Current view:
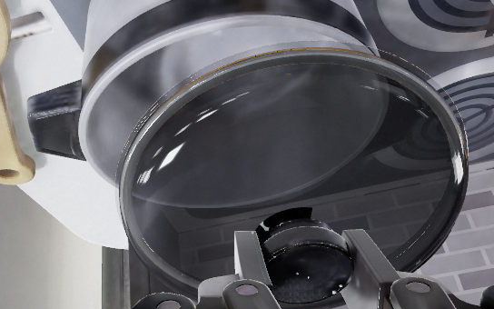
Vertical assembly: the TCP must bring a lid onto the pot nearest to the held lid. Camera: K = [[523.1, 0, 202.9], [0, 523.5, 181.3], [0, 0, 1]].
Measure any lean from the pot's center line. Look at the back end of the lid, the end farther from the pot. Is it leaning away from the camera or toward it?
Toward it
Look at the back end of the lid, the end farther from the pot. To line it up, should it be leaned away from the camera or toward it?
Away
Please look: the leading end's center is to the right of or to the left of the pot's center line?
Right
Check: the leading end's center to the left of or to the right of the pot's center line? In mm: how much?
15.6 mm right
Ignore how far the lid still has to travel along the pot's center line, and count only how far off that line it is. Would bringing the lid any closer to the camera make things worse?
Yes
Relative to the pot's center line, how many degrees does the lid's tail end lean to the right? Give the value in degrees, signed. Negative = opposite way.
-1
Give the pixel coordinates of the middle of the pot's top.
[234, 137]
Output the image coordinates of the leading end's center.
[287, 194]
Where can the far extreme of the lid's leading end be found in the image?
[301, 292]
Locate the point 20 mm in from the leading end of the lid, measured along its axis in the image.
[296, 237]
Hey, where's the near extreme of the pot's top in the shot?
[206, 25]
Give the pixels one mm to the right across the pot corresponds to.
2.4
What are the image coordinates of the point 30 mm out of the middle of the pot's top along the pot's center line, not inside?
[245, 202]
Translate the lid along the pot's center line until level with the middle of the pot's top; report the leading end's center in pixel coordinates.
[269, 112]
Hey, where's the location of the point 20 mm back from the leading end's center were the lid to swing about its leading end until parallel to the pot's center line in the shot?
[298, 247]
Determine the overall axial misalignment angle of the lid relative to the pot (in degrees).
18
